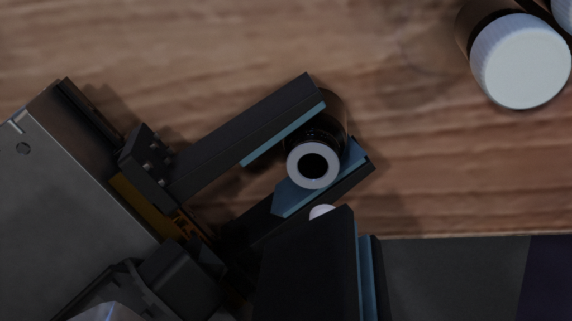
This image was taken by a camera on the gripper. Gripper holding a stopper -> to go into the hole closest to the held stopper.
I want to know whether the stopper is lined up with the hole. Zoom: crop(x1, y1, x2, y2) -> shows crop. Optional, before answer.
crop(250, 150, 370, 270)
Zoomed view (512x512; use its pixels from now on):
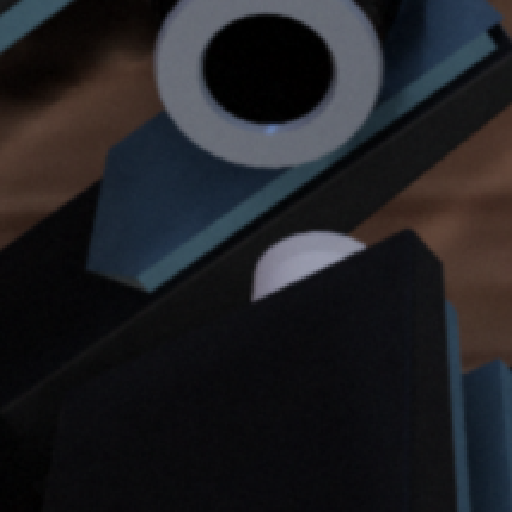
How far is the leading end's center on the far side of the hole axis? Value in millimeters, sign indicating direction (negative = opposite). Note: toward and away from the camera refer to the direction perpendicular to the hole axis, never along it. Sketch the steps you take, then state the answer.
Leading end at [319, 278], hole at [267, 74]
Gap along the axis ≈ 21.1 mm
Pushed straight in, it lands at [323, 133]
Its miss has a component of 56.0 px further from the camera
Scale that way ≈ 10.25 px/mm
Offset = 56.0 / 10.25 = 5.5 mm
Final answer: 5.5
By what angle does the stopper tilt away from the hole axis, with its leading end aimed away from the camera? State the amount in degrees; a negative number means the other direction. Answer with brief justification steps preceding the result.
If it were straight, the stopper would be seen about 35° from end-on
It's seen about 44° from end-on
Its tail end leans 44 - 35 = 9° further from the camera, so its leading end points nearer to the camera
Final answer: -9
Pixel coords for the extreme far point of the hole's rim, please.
[265, 130]
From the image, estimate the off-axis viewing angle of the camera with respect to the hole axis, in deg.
30°
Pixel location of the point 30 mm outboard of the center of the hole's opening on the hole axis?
[253, 283]
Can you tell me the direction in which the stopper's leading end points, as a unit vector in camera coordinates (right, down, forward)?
[0.05, -0.62, 0.78]
